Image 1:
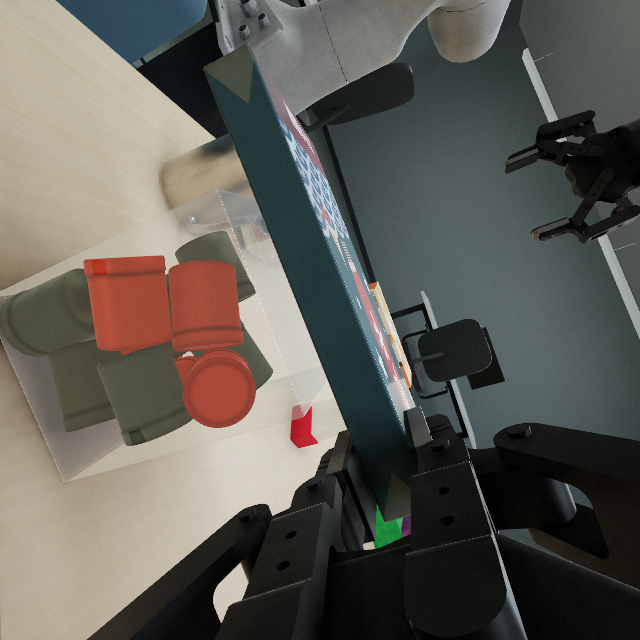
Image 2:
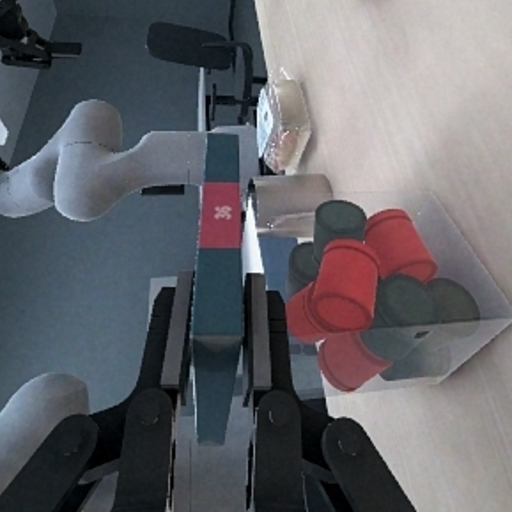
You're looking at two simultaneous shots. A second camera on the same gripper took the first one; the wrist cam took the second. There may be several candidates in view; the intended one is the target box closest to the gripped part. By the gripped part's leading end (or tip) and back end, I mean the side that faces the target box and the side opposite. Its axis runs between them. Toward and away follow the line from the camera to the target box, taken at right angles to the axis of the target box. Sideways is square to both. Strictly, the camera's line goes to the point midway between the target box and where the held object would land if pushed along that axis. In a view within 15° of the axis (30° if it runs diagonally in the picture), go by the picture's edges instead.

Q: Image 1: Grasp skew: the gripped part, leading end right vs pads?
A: no
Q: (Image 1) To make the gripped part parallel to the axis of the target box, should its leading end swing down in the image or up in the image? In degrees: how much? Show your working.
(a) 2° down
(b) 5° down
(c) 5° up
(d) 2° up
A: Leading end at (322, 294)
10 mm back along its center line: (344, 285)
If it were straight, that would be at (344, 286)
The difference has a component of 0.8 px up in the image
At about 2.45 px/mm, that's 0.8 / 2.45 = 0.3 mm
Its back end leans asin(0.3 / 10) = 2° that way, so its leading end points down in the image
=> d
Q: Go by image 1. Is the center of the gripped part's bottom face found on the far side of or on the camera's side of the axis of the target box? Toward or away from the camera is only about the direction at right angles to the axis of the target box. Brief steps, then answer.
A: Image 1: leading end at (322, 294), target box at (296, 292)
Image 2: leading end at (231, 300), target box at (250, 297)
Let g be the gap along the axis, d the offset away from image 1's camera, and s the offset downward in image 1
s ≈ 4.6 mm
In image 1 it looks 9.9 mm out along the axis: 0.95 g + 0.31 d = 9.9
In image 2 it looks 0.5 mm across the axis (down is positive): -0.89 d - 0.46 s = 0.5
Solving: g = 11.4 mm, d = -2.9 mm
=> camera's side
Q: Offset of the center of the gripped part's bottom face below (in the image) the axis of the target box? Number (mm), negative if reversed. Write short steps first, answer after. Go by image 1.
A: Leading end at (322, 294), target box at (296, 292)
Gap along the axis ≈ 11.4 mm
Pushed straight on, it lands at (297, 303)
Its miss has a component of 10.8 px down in the image
Scale that way ≈ 2.36 px/mm
Offset = 10.8 / 2.36 = 4.6 mm
=> 4.6
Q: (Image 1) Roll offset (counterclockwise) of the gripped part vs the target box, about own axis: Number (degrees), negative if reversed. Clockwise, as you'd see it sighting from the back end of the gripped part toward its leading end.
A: -2
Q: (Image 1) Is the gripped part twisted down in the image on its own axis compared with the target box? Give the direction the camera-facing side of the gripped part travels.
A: no
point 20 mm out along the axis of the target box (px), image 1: (339, 276)
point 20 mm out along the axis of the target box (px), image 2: (214, 300)
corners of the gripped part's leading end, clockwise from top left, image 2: (238, 133), (244, 333), (224, 446), (225, 287)
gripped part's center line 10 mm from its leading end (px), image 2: (212, 300)
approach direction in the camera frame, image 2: [0.98, 0.00, 0.18]
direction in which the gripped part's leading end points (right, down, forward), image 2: [0.99, 0.04, 0.09]
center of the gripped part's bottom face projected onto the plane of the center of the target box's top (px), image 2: (252, 298)
